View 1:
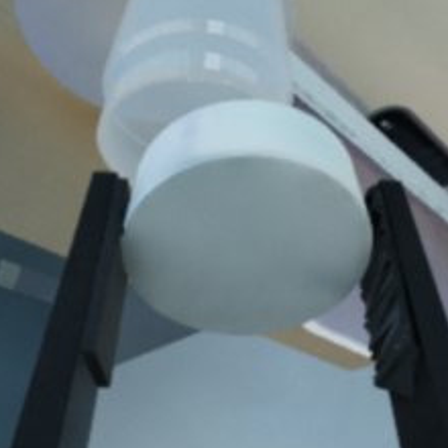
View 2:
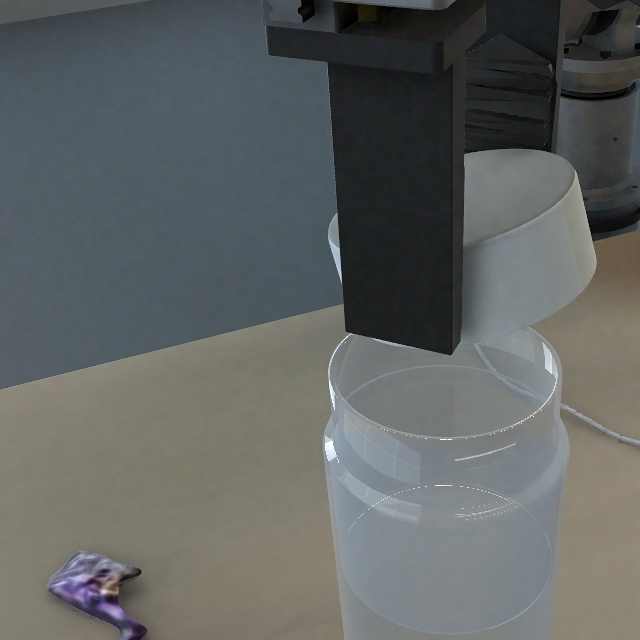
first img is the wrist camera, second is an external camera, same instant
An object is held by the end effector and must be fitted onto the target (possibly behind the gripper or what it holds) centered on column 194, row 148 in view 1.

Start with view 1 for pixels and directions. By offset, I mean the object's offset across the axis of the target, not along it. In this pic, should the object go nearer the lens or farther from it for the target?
Nearer
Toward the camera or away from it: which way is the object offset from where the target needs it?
Away
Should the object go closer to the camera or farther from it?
Closer
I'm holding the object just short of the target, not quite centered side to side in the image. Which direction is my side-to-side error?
Rightward.
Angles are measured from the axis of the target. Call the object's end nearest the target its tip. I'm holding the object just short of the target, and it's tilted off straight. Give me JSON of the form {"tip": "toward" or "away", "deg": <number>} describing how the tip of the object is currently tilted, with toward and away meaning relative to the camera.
{"tip": "away", "deg": 14.7}
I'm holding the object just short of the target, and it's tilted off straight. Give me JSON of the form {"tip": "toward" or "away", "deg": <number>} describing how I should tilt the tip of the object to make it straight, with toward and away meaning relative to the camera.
{"tip": "toward", "deg": 14.7}
